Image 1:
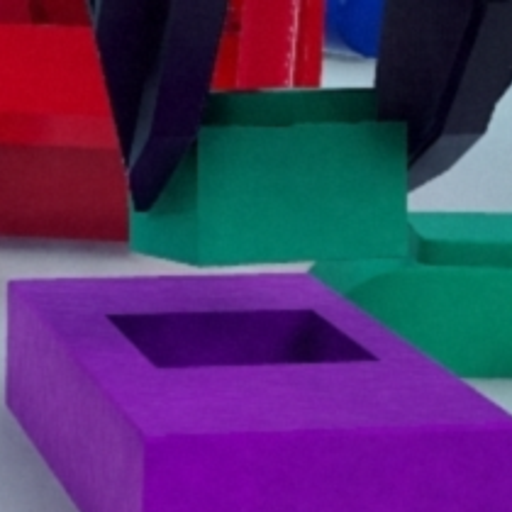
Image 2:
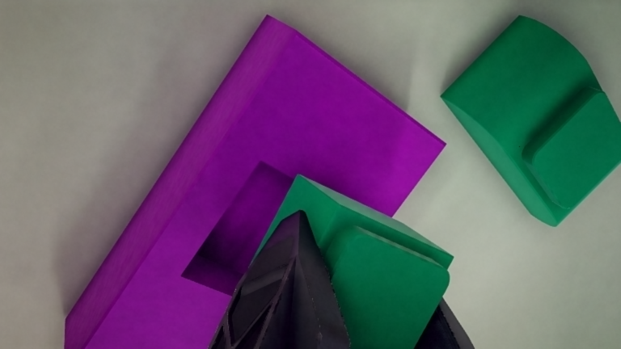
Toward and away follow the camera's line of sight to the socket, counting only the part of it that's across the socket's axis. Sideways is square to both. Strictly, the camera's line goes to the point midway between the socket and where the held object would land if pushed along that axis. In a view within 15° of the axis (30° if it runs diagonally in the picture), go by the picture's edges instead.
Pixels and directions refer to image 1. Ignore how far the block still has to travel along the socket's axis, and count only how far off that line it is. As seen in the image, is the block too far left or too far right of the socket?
Too far right
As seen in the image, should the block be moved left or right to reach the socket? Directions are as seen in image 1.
Left
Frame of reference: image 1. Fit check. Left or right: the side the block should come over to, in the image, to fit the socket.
Left
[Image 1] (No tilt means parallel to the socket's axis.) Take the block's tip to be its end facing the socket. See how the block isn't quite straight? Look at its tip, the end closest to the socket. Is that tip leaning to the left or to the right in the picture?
Right
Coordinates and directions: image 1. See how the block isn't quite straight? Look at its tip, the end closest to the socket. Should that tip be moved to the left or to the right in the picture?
Left
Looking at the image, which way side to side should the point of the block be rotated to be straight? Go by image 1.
Left
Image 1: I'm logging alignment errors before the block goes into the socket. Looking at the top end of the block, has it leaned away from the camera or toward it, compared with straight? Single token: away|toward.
away
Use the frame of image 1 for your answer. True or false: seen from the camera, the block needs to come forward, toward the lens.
True
